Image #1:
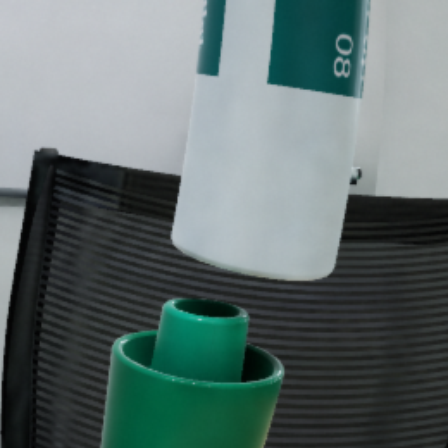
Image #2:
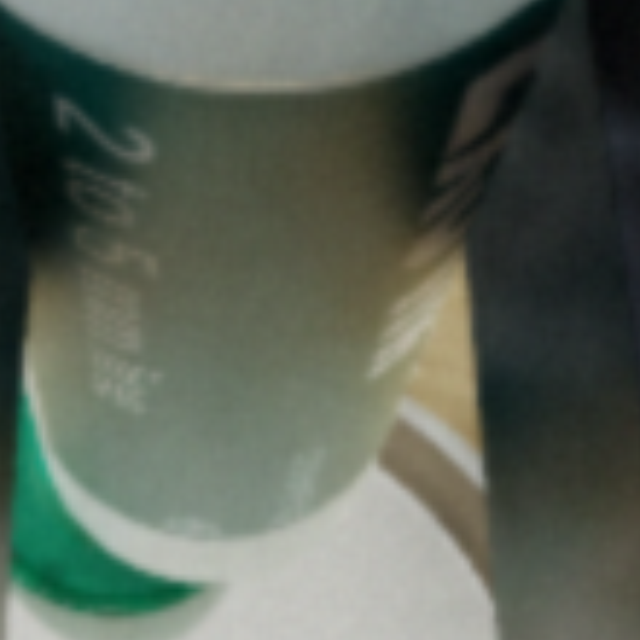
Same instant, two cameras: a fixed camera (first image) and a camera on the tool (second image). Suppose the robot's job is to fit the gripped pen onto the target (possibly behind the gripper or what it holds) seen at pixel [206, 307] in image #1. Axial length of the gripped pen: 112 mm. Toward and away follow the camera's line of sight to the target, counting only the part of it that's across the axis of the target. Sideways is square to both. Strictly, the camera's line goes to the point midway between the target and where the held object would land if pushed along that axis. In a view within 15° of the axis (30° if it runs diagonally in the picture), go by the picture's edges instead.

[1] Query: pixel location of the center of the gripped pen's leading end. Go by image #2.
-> (209, 412)
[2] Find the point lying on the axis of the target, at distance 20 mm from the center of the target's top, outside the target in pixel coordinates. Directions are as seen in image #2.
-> (104, 321)
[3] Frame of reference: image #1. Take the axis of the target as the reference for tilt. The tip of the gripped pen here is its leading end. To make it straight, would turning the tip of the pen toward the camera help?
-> Yes
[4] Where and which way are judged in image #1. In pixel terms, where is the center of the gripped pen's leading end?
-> (251, 256)
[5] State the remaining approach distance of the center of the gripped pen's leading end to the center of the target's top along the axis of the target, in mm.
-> 5 mm
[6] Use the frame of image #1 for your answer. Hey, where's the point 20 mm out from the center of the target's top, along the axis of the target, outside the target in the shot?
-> (229, 111)
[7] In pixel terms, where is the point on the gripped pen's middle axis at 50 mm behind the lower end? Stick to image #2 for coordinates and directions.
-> (229, 151)
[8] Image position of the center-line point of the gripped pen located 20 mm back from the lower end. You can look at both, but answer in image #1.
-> (281, 64)
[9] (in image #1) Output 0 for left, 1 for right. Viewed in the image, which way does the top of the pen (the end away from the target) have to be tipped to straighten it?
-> 0
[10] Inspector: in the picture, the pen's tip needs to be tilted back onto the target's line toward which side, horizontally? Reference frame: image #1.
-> Right
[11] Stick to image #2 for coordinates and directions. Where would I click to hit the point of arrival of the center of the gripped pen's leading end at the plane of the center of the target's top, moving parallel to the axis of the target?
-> (208, 437)
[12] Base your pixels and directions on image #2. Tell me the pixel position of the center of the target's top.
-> (112, 427)
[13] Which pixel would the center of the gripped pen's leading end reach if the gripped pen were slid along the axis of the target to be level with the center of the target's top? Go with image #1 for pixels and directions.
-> (244, 305)
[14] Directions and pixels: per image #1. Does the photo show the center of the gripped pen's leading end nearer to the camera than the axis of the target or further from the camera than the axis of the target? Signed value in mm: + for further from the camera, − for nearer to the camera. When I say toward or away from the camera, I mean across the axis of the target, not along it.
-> 4
